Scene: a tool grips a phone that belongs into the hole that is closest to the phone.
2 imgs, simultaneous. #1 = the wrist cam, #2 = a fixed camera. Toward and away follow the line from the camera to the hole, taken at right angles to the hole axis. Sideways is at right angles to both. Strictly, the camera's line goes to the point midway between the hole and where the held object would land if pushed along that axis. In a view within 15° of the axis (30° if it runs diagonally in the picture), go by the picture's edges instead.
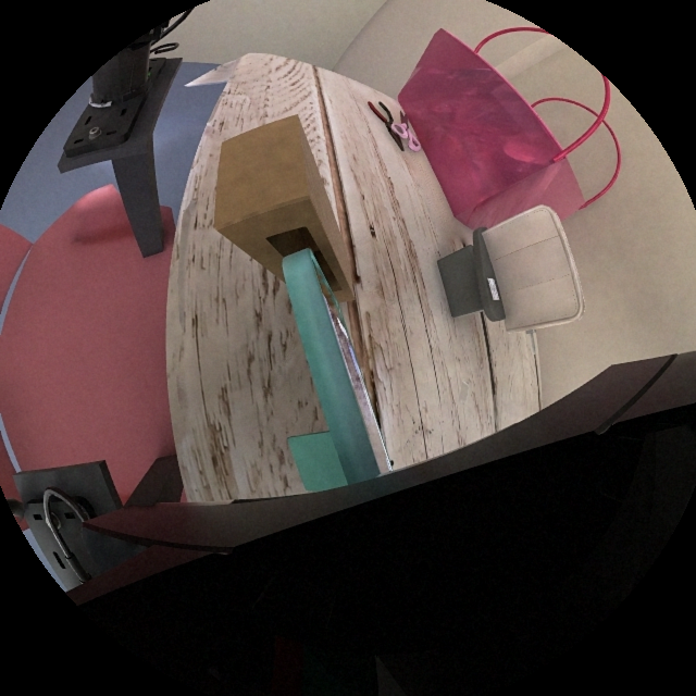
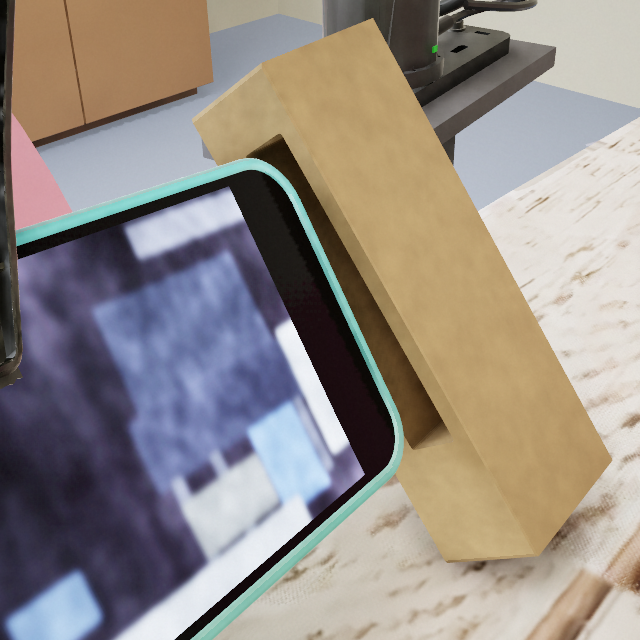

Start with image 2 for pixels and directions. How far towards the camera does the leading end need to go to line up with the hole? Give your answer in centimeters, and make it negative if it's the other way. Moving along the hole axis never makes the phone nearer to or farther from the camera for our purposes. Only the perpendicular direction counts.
0.02
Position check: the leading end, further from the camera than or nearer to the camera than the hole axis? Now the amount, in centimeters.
Further, 0.02 cm
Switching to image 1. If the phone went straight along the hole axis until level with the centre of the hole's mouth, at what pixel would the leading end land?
(314, 271)
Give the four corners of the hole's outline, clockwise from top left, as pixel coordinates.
(264, 238), (306, 226), (342, 290), (319, 294)
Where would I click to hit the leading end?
(315, 281)
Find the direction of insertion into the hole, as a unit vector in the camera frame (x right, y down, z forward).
[-0.17, -0.98, 0.06]
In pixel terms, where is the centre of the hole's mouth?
(314, 271)
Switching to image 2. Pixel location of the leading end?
(333, 308)
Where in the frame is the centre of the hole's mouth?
(349, 298)
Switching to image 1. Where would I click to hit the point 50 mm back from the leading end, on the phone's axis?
(348, 384)
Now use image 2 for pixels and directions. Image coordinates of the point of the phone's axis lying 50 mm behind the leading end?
(191, 390)
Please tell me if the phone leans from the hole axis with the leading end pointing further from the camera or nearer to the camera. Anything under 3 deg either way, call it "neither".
Further
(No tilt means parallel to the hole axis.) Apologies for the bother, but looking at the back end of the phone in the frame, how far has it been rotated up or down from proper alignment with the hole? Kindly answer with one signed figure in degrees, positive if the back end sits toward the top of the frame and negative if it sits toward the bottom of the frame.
+4°
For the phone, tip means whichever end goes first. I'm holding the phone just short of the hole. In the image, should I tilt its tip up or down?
Up
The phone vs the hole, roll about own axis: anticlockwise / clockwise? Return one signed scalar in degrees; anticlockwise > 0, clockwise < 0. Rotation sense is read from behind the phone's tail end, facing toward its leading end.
-2
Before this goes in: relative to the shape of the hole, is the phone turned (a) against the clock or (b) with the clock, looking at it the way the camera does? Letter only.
b
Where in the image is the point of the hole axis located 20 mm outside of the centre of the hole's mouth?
(295, 337)
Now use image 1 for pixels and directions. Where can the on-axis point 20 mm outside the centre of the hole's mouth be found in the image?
(321, 311)
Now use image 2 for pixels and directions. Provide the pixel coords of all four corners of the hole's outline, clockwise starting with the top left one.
(244, 157), (280, 132), (454, 441), (411, 450)
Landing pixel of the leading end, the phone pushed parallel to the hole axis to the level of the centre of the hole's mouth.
(348, 298)
